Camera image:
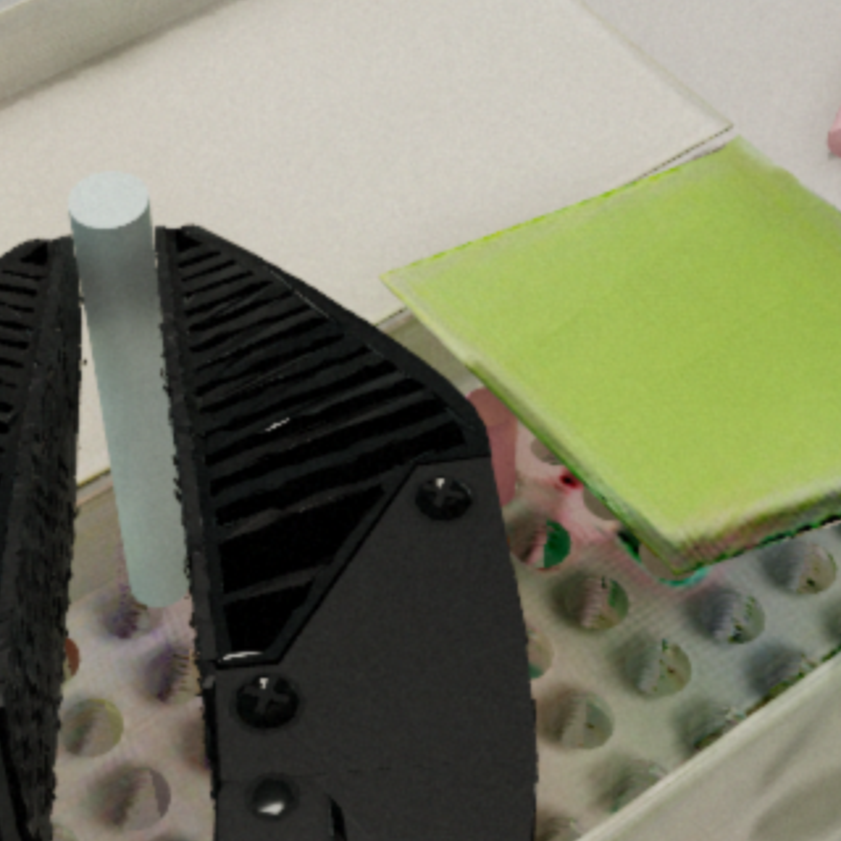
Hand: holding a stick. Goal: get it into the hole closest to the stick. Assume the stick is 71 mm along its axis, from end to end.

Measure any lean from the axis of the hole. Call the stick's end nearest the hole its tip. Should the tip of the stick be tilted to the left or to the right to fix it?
The tip should be tilted to the right.
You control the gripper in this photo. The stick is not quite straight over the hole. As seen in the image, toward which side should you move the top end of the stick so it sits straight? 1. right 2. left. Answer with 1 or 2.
2
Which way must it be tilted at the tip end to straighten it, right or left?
right
